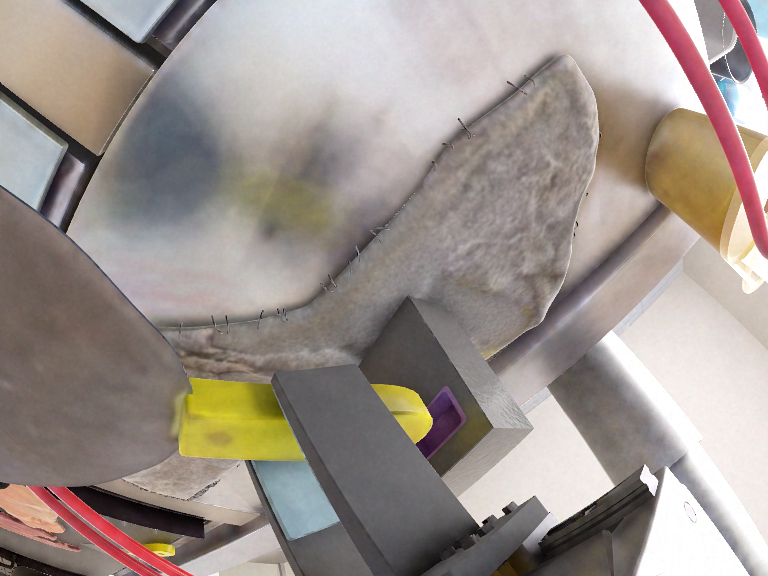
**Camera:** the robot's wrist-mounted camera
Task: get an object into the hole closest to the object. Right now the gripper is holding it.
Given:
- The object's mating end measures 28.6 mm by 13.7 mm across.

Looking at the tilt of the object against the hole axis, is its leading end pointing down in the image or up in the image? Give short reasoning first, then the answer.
Leading end at (420, 421)
50 mm back along its center line: (312, 424)
If it were straight, that would be at (312, 409)
The difference has a component of 15.3 px down in the image
At about 2.84 px/mm, that's 15.3 / 2.84 = 5.4 mm
Its tail end leans asin(5.4 / 50) = 6° that way, so its leading end points up in the image
So: up
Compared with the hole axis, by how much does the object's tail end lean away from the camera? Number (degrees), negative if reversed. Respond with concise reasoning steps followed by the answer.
If it were straight, the object would be seen about 48° from end-on
It's seen about 48° from end-on
Its tail end leans 48 - 48 = 0°
So: 0
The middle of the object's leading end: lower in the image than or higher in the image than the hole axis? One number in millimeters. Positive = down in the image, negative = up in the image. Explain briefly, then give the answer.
Leading end at (420, 421), hole at (431, 428)
Gap along the axis ≈ 13.1 mm
Pushed straight in, it lands at (442, 423)
Its miss has a component of 5.5 px up in the image
Scale that way ≈ 2.18 px/mm
Offset = 5.5 / 2.18 = 2.5 mm
So: -2.5
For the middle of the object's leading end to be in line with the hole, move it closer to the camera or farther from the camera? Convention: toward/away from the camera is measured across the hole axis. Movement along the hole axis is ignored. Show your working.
Leading end at (420, 421), hole at (431, 428)
Gap along the axis ≈ 13.1 mm
Pushed straight in, it lands at (442, 423)
Its miss has a component of 10.5 px closer to the camera
Scale that way ≈ 1.55 px/mm
Offset = 10.5 / 1.55 = 6.8 mm
So: farther
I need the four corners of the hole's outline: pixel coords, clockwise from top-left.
(444, 389), (463, 420), (419, 465), (405, 434)
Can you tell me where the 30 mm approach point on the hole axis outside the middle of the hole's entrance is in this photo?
(378, 424)
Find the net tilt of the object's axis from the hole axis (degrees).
6
